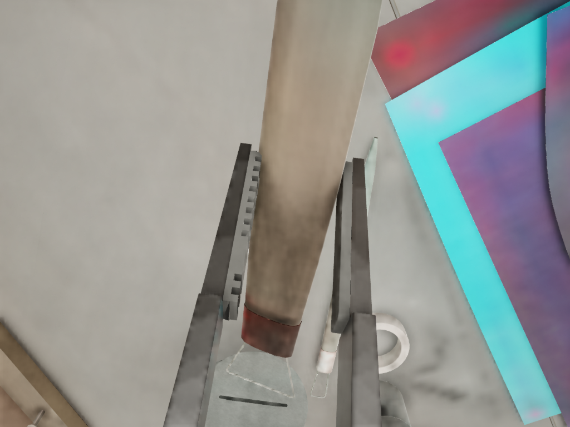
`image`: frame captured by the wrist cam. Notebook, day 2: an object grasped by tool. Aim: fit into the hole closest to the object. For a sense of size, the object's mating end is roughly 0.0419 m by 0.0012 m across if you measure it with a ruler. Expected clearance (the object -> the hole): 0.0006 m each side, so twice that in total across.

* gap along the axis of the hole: 34.0 mm
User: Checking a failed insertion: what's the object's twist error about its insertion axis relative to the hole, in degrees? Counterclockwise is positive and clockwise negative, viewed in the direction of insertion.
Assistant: -15°
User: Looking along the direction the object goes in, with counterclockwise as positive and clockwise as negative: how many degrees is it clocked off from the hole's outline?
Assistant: -15°
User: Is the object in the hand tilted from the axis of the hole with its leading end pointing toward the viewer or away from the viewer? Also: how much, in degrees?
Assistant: 1° away
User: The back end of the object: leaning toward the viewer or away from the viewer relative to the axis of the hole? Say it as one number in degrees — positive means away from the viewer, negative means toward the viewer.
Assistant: -1
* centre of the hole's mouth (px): (253, 401)
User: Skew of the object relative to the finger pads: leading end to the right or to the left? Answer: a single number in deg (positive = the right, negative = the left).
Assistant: -1
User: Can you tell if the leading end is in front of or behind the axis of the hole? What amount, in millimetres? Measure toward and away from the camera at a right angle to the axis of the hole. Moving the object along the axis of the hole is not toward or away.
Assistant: 4.3 mm in front
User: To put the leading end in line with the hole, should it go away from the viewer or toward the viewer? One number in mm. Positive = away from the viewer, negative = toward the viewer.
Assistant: +4.3
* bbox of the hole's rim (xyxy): [219, 395, 287, 406]
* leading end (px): (259, 384)
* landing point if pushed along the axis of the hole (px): (255, 408)
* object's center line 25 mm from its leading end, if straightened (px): (263, 364)
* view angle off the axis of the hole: 23°
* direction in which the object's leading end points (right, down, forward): [-0.12, 0.68, 0.72]
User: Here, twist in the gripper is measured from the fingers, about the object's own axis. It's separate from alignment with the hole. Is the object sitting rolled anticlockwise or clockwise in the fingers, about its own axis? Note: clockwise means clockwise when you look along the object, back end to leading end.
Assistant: clockwise
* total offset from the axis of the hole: 4.7 mm
